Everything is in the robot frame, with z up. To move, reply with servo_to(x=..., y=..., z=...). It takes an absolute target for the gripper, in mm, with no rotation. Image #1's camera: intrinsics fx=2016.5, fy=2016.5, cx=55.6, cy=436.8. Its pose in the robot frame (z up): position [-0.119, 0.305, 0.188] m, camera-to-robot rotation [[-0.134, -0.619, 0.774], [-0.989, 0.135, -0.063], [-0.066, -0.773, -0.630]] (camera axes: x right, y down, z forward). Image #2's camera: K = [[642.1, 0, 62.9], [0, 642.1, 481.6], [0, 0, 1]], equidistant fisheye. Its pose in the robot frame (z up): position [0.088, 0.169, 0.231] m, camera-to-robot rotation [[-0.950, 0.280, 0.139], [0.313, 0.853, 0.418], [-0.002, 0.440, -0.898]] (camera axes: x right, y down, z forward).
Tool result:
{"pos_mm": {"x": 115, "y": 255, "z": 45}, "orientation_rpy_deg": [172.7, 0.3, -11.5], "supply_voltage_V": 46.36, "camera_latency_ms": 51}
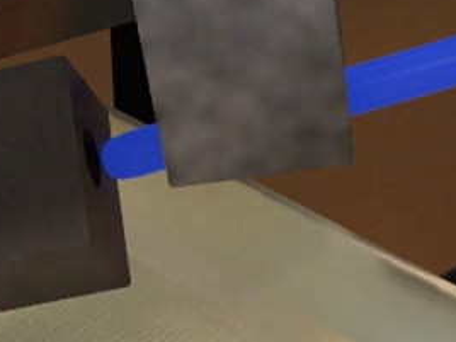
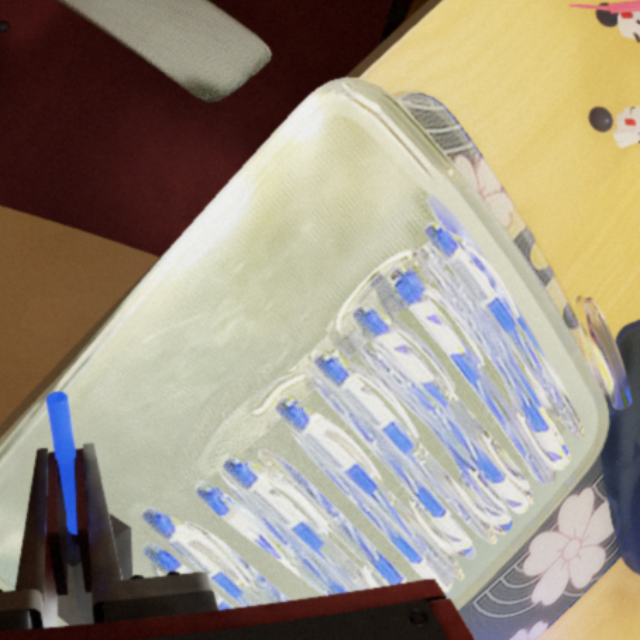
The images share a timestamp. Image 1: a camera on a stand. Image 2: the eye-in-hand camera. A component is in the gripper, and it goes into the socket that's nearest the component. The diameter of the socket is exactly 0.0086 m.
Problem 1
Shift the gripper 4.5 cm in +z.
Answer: servo_to(x=115, y=255, z=90)
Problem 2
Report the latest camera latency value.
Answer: 51 ms
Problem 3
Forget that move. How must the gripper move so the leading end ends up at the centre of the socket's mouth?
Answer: servo_to(x=113, y=257, z=47)
